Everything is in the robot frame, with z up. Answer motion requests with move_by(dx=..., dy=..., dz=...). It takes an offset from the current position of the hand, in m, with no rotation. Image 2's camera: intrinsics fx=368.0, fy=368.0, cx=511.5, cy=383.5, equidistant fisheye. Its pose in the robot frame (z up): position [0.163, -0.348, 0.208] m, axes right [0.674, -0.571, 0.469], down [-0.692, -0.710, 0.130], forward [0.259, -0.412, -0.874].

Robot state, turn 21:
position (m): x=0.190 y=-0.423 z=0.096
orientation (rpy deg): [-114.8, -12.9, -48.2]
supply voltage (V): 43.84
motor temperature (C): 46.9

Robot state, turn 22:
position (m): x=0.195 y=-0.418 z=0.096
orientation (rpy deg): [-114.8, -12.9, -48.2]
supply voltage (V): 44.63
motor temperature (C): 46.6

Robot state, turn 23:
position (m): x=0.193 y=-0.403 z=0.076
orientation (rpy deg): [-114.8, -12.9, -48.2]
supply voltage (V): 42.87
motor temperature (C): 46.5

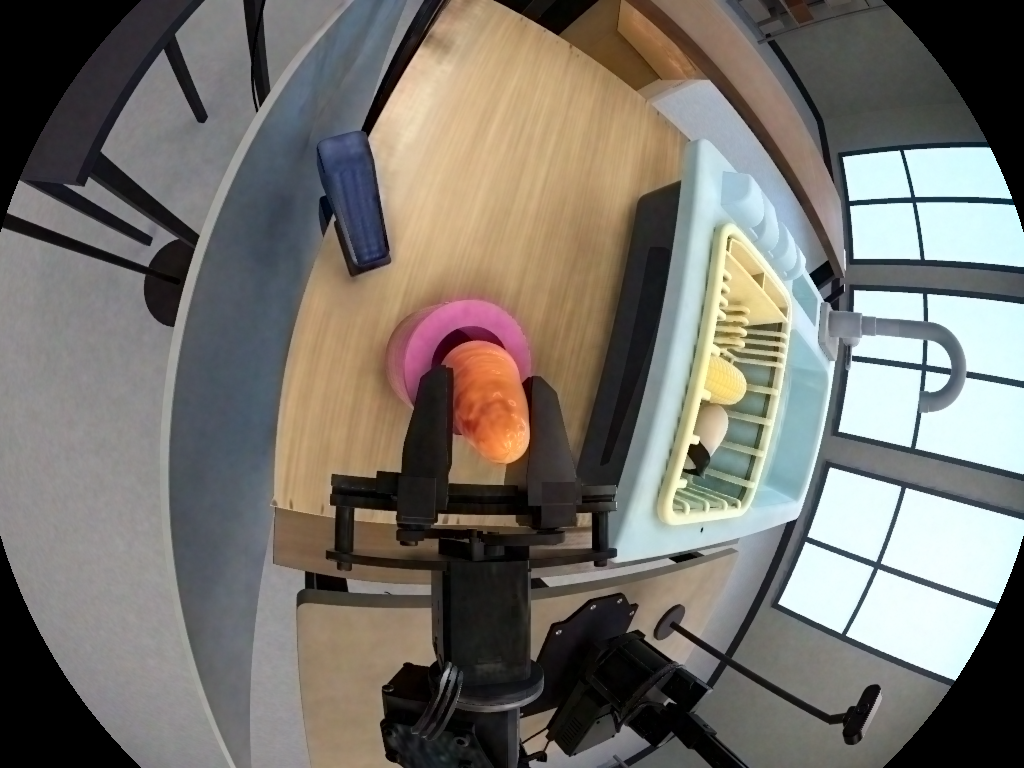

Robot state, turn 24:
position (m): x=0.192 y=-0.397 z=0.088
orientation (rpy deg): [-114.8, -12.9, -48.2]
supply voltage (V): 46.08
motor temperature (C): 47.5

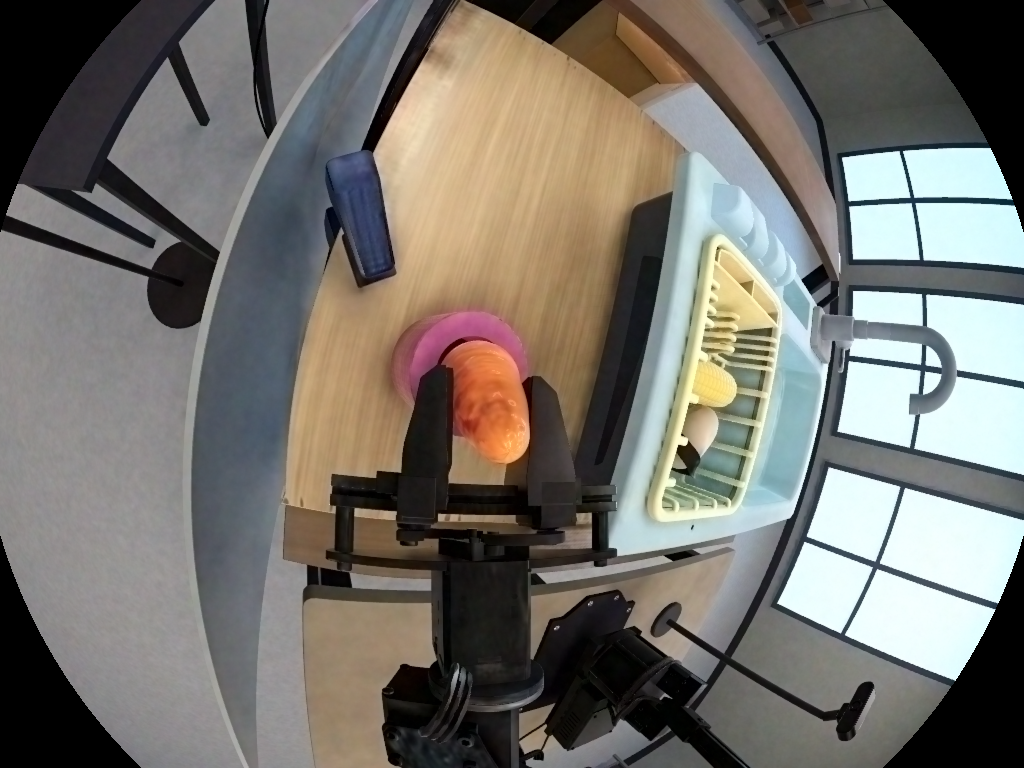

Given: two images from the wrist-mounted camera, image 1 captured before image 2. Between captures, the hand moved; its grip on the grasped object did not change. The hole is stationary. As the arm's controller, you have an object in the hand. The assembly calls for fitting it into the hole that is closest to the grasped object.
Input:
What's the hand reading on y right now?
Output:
-0.397
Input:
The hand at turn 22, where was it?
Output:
x=0.195 y=-0.418 z=0.096
